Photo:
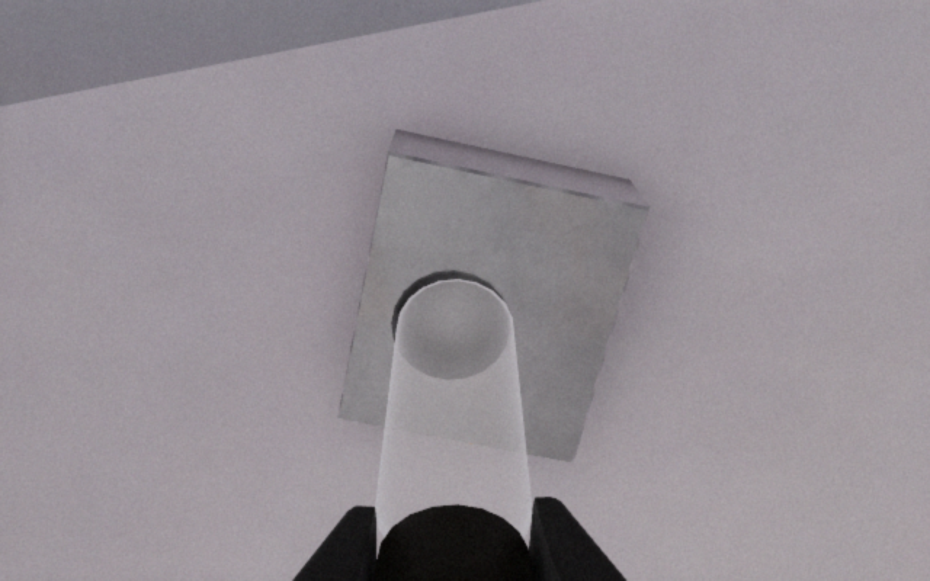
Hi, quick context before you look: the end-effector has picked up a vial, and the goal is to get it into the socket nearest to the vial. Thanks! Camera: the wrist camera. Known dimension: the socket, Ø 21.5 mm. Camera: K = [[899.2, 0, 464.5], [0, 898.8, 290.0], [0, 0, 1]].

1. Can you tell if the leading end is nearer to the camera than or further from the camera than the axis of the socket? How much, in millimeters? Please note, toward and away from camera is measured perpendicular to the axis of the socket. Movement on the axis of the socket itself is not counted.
0.7 mm nearer
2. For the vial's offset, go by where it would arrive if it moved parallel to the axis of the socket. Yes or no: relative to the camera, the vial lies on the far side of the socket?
No
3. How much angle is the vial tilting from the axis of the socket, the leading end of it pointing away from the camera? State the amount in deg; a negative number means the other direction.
-8
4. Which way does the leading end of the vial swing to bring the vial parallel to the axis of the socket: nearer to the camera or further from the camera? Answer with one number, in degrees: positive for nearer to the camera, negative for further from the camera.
-8
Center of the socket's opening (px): (450, 326)
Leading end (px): (455, 327)
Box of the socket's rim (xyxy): [391, 270, 510, 380]
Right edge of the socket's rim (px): (510, 327)
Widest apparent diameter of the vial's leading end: 117 px
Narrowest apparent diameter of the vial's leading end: 99 px
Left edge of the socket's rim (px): (391, 325)
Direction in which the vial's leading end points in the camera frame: [-0.01, -0.48, 0.88]
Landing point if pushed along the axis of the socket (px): (455, 323)
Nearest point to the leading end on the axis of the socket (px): (450, 330)
